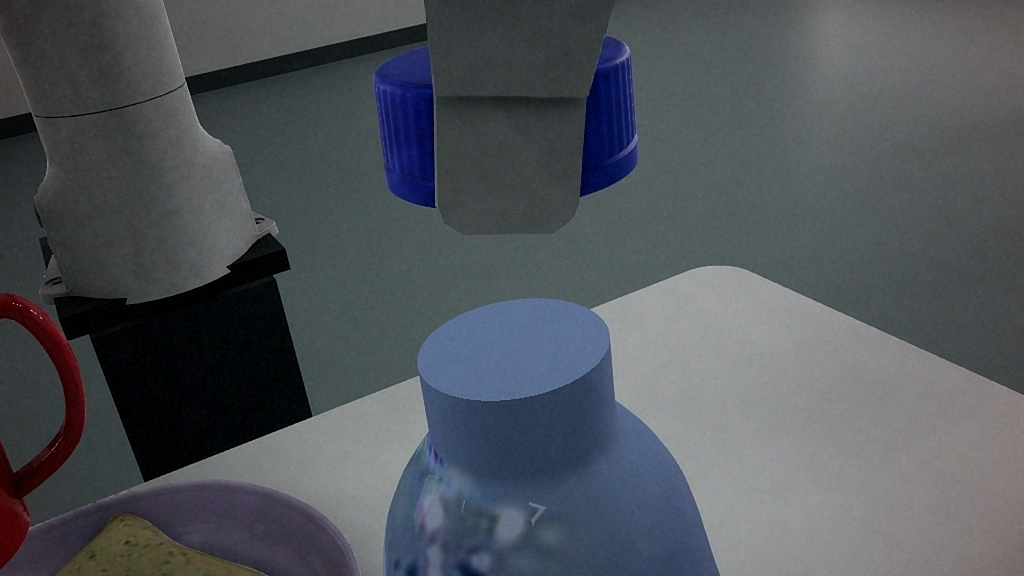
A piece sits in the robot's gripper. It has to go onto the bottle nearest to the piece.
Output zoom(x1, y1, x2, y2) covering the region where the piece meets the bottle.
zoom(320, 90, 760, 530)
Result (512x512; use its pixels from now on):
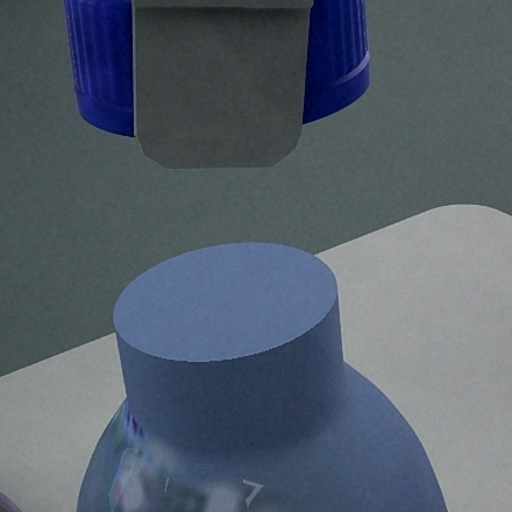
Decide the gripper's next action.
Swing the piece's top 2° left, pivoting on its leading end. Move the piece 0.38 cm left. Then guide it straight on.
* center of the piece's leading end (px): (223, 89)
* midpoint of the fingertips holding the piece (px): (198, 82)
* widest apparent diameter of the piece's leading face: 295 px
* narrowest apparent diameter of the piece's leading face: 91 px
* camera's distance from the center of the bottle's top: 16.2 cm
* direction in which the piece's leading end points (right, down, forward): [0.09, 0.90, 0.43]
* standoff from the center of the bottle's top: 3.23 cm
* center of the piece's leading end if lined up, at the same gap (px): (196, 93)
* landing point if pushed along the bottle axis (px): (250, 291)
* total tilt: 2°
